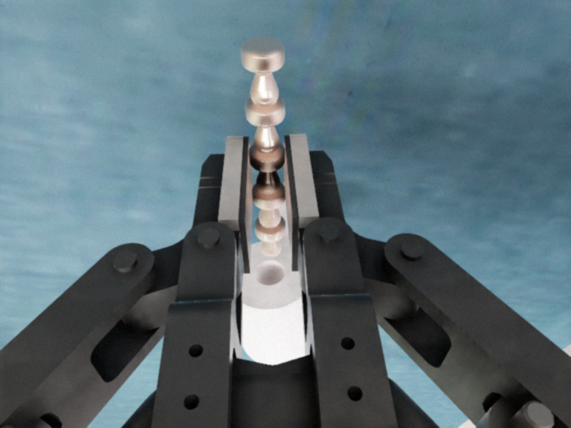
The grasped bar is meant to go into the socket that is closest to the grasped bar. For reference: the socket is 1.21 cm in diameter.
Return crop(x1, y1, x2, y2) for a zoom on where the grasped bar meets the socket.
crop(180, 150, 330, 300)
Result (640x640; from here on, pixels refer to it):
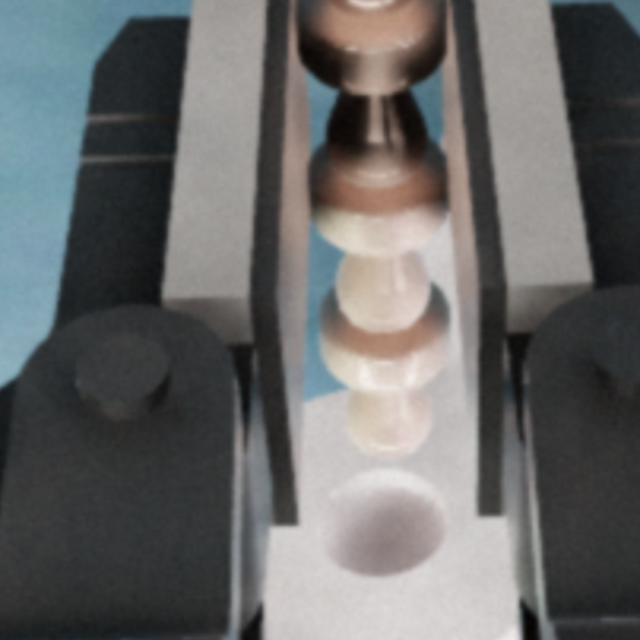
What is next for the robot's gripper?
Tilt the grasped bar's tail end 3° left, pivoting on its leading end. Shift the grasped bar 1.7 mm left and 1.8 mm to the near side. Then push it straight in.
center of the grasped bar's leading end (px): (389, 434)
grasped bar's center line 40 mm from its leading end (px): (374, 84)
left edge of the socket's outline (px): (315, 531)
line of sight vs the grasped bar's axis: 40°
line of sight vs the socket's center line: 38°
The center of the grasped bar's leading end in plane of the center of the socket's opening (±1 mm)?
no
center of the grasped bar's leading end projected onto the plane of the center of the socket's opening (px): (398, 503)
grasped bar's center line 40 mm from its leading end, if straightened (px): (344, 82)
